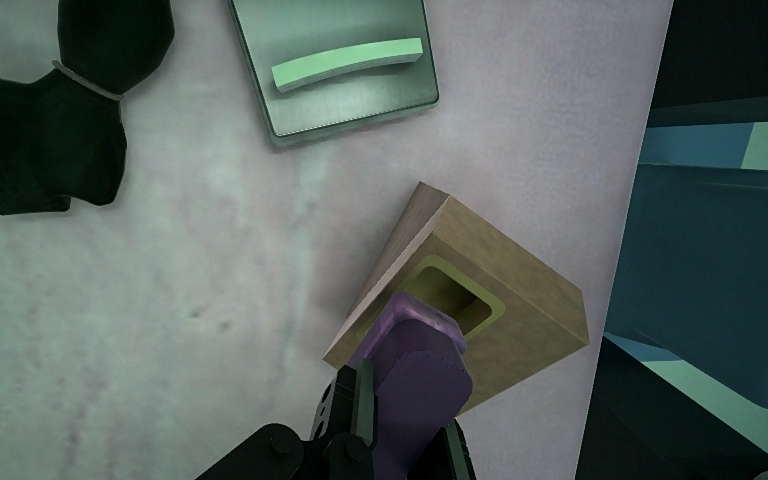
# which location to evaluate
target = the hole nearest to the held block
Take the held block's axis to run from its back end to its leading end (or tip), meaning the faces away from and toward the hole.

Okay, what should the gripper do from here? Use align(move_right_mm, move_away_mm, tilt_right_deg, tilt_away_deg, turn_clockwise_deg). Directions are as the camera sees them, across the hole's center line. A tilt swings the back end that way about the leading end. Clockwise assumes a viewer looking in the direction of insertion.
align(7.3, -2.4, -17, 24, 1)
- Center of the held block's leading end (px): x=389, y=361
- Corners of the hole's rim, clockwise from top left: x=429, y=262, x=497, y=310, x=415, y=373, x=361, y=335
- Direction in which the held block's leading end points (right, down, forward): [-0.05, -0.25, 0.97]
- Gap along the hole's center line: 25.1 mm
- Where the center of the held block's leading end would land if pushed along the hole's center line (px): x=406, y=321
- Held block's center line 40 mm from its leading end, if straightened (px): x=352, y=450
